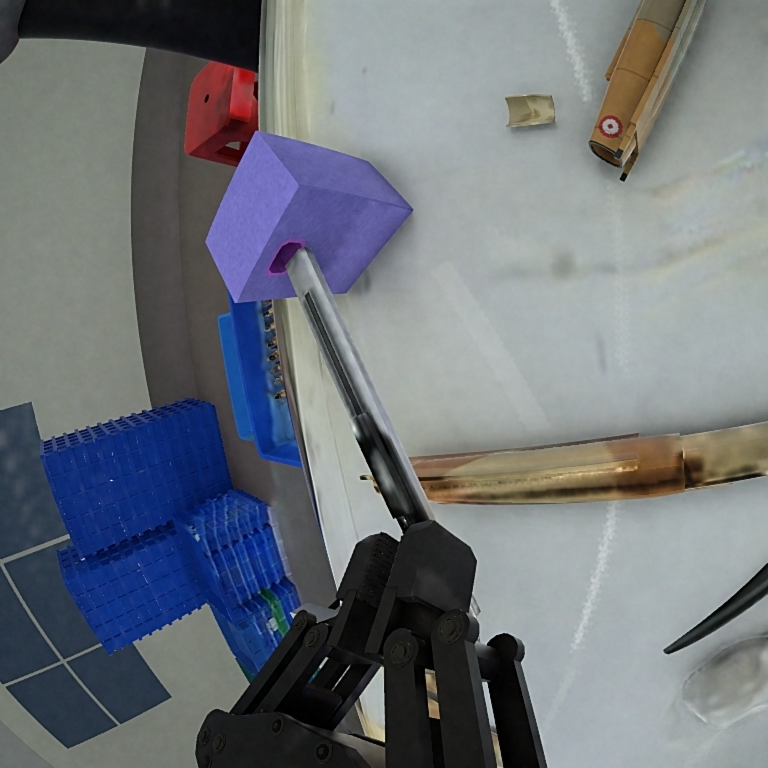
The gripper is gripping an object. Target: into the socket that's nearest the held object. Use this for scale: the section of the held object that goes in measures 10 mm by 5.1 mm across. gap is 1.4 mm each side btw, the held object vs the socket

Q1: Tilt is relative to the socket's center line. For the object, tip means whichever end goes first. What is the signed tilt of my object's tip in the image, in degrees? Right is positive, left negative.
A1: 7.9°

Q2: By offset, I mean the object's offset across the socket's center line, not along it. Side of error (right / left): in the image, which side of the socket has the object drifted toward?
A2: Right

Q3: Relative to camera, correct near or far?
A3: Far
